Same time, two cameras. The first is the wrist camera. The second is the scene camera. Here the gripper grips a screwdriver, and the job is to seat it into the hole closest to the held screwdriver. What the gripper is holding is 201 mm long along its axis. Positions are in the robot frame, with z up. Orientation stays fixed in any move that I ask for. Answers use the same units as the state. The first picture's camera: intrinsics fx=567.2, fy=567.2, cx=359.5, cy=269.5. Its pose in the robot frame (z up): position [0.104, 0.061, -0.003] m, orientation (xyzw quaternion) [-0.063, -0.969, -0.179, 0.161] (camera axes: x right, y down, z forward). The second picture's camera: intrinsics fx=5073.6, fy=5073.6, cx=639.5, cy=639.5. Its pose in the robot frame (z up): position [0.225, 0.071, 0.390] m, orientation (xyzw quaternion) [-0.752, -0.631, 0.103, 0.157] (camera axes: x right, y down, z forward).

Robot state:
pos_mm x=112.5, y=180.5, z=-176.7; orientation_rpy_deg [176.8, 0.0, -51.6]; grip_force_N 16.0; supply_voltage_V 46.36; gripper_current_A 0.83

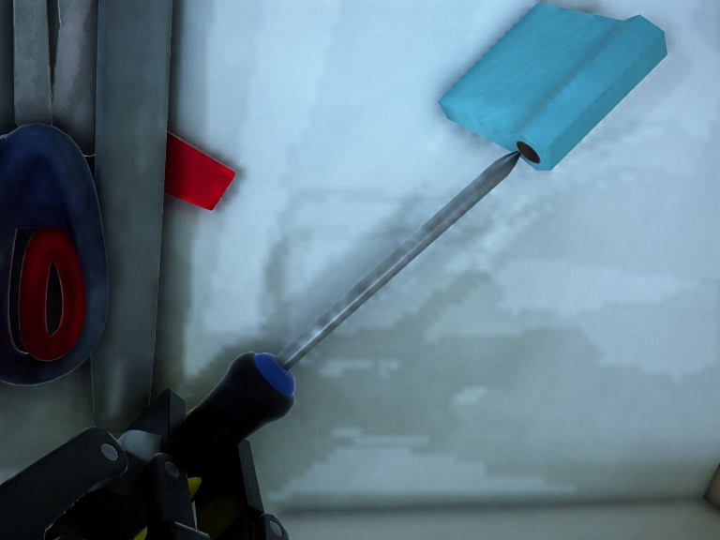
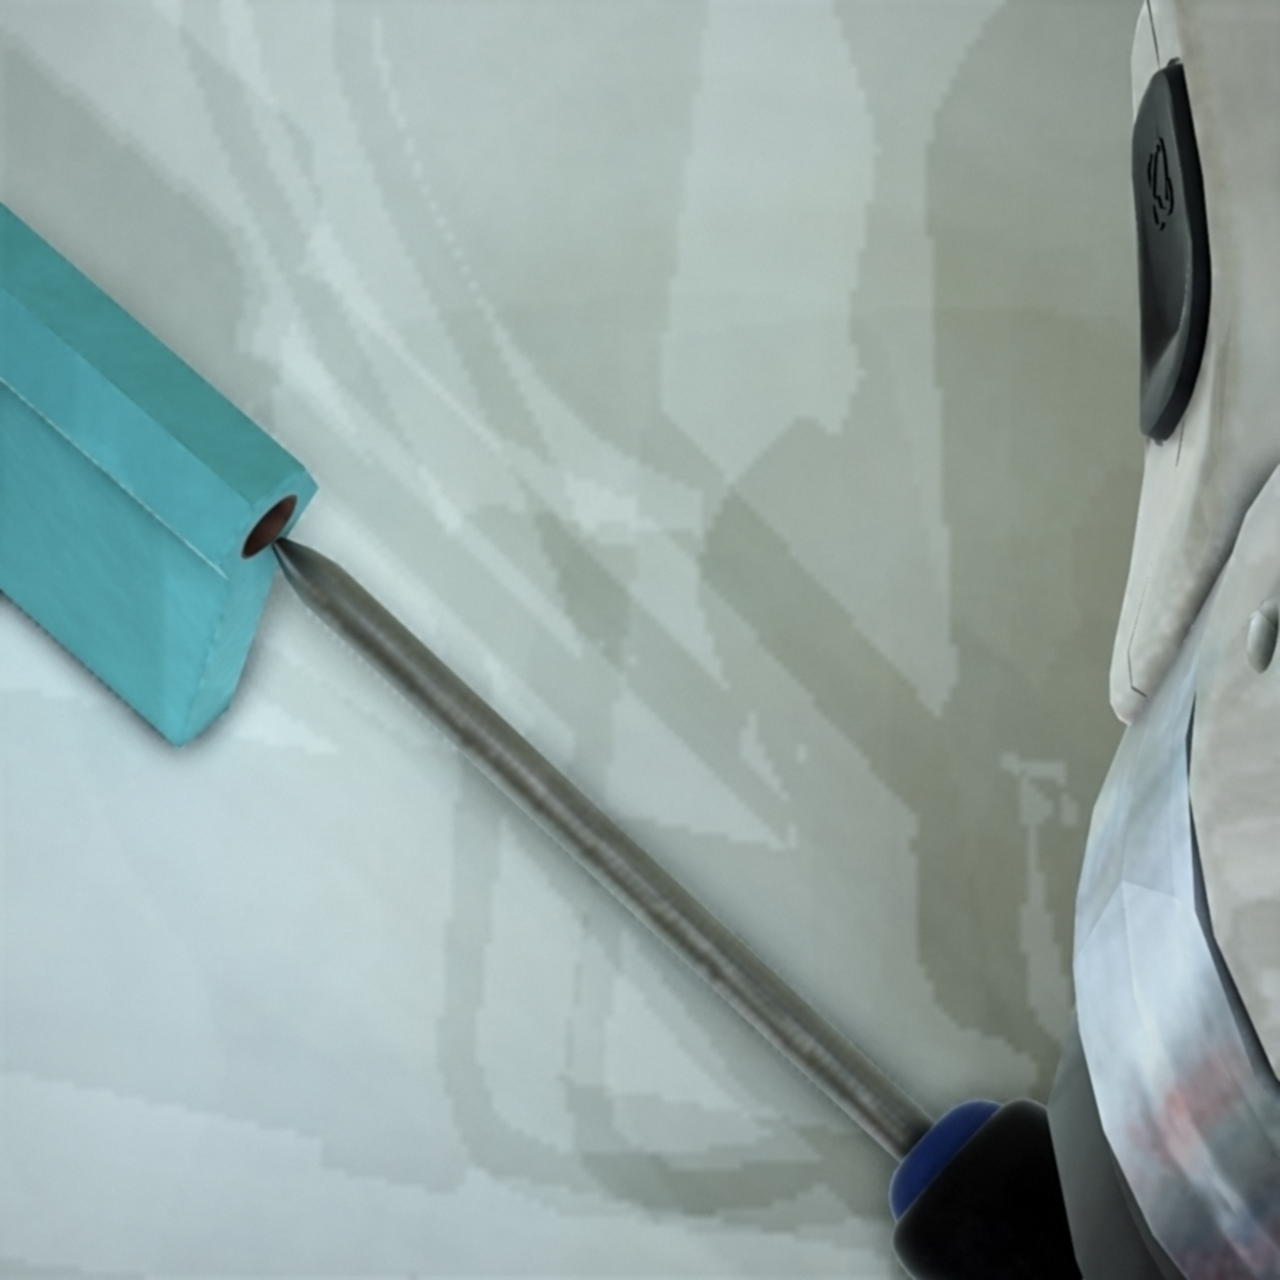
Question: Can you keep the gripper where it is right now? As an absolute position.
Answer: x=112.5, y=180.5, z=-176.7
